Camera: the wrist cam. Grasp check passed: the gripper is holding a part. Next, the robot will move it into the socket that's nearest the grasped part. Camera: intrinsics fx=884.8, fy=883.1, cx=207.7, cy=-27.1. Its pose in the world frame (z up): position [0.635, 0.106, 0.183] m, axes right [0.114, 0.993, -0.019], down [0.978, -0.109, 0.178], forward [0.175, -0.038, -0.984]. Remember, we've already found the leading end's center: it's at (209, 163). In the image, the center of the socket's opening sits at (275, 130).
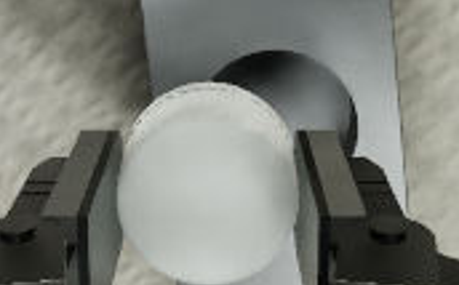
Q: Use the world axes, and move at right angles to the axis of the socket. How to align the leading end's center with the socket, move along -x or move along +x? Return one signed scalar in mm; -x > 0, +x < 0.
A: +2.0

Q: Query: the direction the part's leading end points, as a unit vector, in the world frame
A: [0.02, 0.00, -1.00]

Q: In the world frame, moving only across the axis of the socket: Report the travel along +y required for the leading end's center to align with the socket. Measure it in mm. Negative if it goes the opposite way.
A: +13.1

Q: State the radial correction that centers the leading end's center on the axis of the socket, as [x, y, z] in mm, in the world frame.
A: [-2.0, 13.1, 0.0]

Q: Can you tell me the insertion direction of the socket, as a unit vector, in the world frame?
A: [0.00, 0.00, -1.00]

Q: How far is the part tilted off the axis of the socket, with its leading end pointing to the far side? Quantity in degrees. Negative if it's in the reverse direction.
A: +1

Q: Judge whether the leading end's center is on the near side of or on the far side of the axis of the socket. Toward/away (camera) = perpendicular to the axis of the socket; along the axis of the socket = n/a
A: Far side

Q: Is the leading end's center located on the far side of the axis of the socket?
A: Yes
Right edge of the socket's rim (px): (358, 126)
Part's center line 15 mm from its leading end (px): (207, 195)
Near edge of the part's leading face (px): (204, 81)
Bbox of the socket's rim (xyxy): [192, 50, 358, 207]
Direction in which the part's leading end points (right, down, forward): [0.02, -0.16, 0.99]
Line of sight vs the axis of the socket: 21°
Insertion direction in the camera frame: [0.02, -0.18, 0.98]
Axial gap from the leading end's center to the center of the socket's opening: 8.7 mm
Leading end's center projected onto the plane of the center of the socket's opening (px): (210, 146)
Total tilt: 1°
